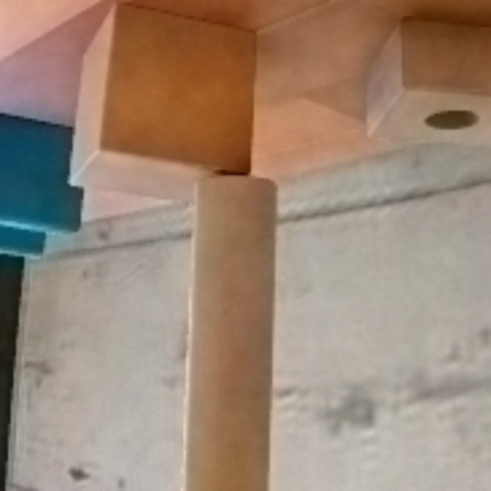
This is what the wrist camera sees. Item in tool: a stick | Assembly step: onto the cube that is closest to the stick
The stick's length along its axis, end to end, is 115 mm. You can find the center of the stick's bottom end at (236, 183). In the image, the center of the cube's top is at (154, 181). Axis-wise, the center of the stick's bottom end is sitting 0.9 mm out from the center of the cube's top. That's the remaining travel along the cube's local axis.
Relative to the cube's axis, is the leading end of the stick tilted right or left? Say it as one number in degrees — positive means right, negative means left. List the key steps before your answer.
Leading end at (236, 183)
50 mm back along its center line: (229, 451)
If it were straight, that would be at (224, 452)
The difference has a component of 6.5 px right
At about 5.63 px/mm, that's 6.5 / 5.63 = 1.2 mm
Its back end leans asin(1.2 / 50) = 1° that way, so its leading end points left
Answer: -1

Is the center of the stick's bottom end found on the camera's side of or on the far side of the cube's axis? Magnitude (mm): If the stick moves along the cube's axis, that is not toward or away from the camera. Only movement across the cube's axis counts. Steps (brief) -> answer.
Leading end at (236, 183), cube at (154, 181)
Gap along the axis ≈ 0.9 mm
Pushed straight on, it lands at (236, 178)
Its miss has a component of 8.3 px towards the camera
Scale that way ≈ 1.37 px/mm
Offset = 8.3 / 1.37 = 6.1 mm
Answer: Camera's side, 6.1 mm

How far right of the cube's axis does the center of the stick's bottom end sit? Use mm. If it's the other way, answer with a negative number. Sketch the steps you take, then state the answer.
Leading end at (236, 183), cube at (154, 181)
Gap along the axis ≈ 0.9 mm
Pushed straight on, it lands at (236, 178)
Its miss has a component of 81.7 px right
Scale that way ≈ 5.23 px/mm
Offset = 81.7 / 5.23 = 15.6 mm
Answer: 15.6

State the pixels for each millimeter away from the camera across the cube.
1.3

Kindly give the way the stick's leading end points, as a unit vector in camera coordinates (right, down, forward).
[0.02, -0.94, 0.34]

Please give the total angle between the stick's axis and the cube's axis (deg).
4°
